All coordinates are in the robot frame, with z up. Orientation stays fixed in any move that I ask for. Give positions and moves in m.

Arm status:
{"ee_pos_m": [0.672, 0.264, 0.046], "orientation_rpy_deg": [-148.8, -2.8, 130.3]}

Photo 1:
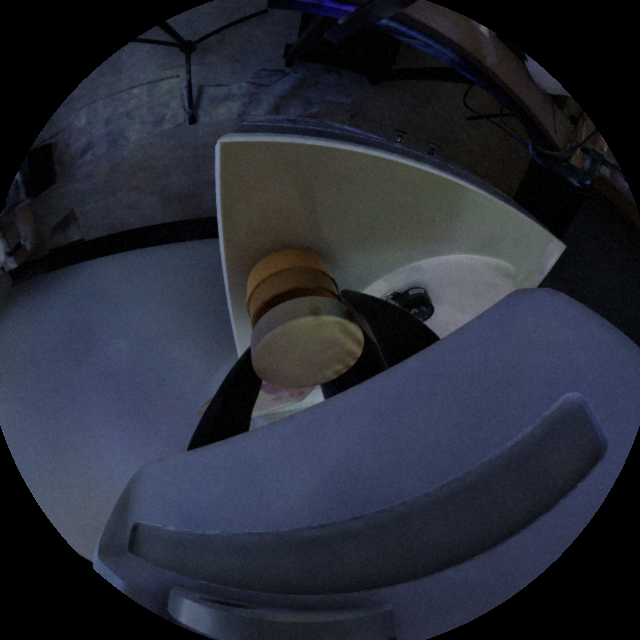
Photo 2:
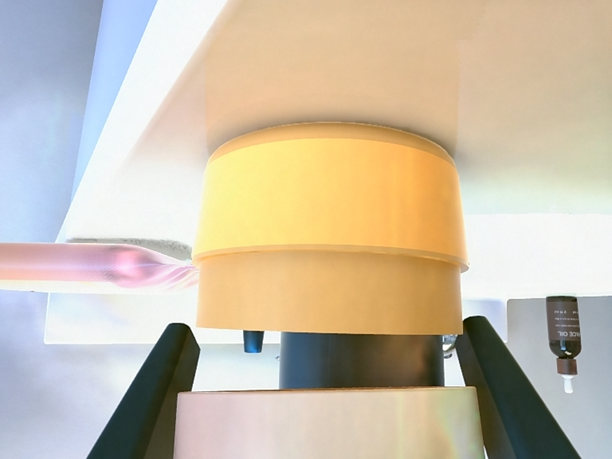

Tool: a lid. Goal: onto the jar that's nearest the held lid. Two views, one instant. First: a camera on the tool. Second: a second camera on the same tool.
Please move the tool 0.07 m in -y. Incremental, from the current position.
[0.000, -0.070, 0.000]
